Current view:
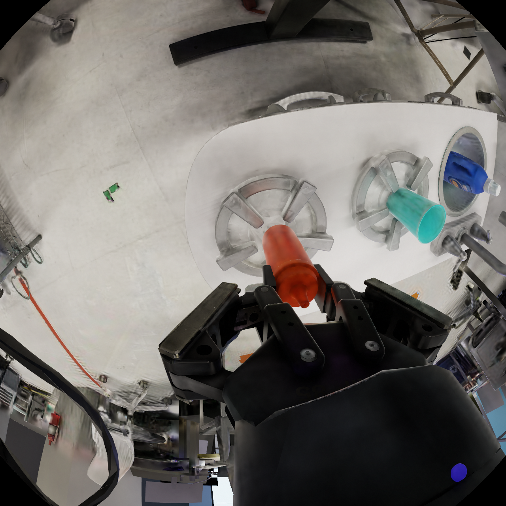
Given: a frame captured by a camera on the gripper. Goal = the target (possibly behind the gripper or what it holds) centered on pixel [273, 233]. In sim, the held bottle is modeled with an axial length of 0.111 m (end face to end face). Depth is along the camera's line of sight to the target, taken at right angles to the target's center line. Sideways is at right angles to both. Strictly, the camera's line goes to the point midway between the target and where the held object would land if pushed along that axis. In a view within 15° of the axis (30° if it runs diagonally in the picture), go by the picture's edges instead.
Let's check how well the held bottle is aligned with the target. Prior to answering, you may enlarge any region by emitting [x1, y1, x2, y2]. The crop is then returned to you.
[190, 160, 380, 350]
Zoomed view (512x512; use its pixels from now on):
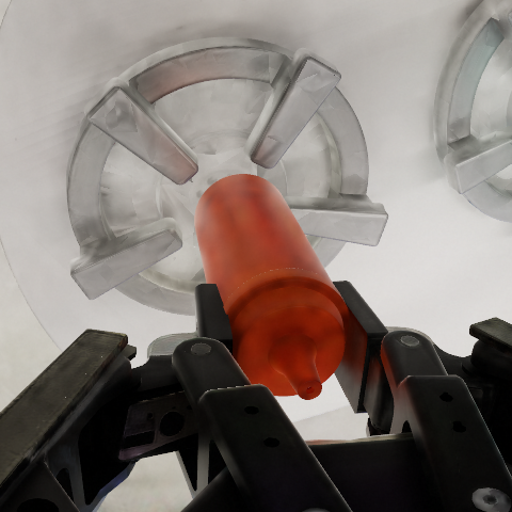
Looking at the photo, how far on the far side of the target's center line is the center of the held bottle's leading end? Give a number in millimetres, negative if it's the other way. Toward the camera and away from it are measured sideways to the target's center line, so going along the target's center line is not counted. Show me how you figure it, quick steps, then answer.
Leading end at (240,217), target at (225,198)
Gap along the axis ≈ 23.7 mm
Pushed straight on, it lands at (228,188)
Its miss has a component of 8.1 px towards the camera
Scale that way ≈ 2.05 px/mm
Offset = 8.1 / 2.05 = 4.0 mm
=> -4.0
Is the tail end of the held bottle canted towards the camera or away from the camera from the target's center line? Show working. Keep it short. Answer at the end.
If it were straight, the held bottle would be seen about 34° from end-on
It's seen about 21° from end-on
Its tail end leans 34 - 21 = 13° towards the camera, so its leading end points away from the camera
=> towards
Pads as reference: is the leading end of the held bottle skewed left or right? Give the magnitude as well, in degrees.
left, 1°
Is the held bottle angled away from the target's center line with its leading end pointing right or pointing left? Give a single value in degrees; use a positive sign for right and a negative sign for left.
0
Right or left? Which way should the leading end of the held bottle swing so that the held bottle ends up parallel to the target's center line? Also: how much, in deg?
0°
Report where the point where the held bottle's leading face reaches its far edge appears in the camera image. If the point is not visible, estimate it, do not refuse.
(256,257)
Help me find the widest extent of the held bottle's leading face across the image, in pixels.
93 px
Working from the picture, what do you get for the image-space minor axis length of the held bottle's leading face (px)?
87 px
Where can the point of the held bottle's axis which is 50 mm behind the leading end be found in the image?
(262,271)
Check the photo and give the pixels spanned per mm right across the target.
2.4
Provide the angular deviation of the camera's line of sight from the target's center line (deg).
31°
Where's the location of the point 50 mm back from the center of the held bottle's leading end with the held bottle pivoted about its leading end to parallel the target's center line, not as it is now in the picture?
(274,299)
